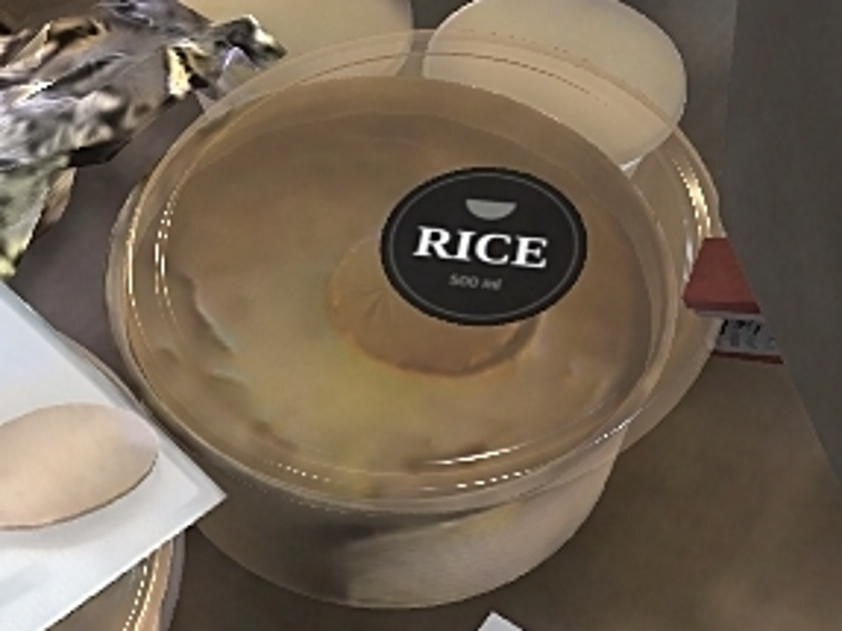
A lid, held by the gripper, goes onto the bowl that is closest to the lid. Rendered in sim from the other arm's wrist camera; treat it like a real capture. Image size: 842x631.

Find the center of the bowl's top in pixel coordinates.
(387, 266)
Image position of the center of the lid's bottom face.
(420, 249)
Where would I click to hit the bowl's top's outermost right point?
(676, 279)
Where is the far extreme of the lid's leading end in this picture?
(426, 40)
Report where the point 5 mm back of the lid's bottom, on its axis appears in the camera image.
(419, 236)
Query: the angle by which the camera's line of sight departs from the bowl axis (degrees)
41°
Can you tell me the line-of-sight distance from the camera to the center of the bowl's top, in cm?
45.4 cm
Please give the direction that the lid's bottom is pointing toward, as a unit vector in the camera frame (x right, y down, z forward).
[0.12, 0.69, 0.72]
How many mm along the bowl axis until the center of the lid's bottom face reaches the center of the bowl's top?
10 mm
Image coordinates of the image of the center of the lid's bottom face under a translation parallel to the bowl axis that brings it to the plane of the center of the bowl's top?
(418, 277)
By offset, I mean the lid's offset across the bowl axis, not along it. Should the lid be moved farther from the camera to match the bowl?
Yes
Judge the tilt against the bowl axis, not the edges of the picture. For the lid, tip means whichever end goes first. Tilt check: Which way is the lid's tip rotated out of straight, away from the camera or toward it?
The tip is rotated 2° away from the camera.
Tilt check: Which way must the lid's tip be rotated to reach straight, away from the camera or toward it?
The tip must be rotated 2° toward the camera.
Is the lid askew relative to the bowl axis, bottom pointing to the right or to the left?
Right
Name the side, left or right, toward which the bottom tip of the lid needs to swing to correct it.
left
